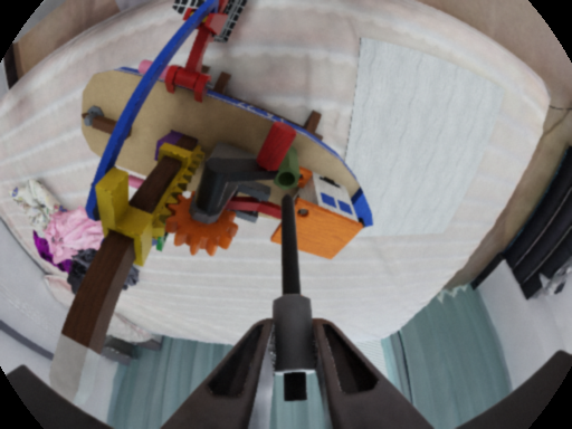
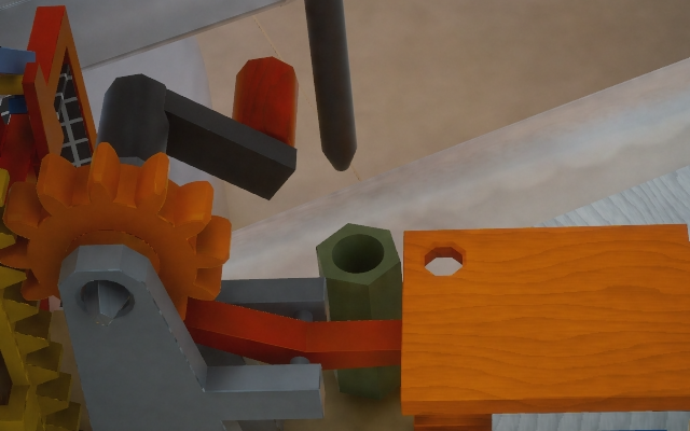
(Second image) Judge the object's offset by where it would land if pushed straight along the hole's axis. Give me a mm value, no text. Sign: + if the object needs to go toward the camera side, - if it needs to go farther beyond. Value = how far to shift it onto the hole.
4.3
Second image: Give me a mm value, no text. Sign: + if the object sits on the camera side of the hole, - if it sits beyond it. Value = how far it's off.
-4.3
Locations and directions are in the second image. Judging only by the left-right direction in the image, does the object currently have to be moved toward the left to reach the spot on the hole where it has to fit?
No
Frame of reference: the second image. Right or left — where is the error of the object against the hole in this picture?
Left
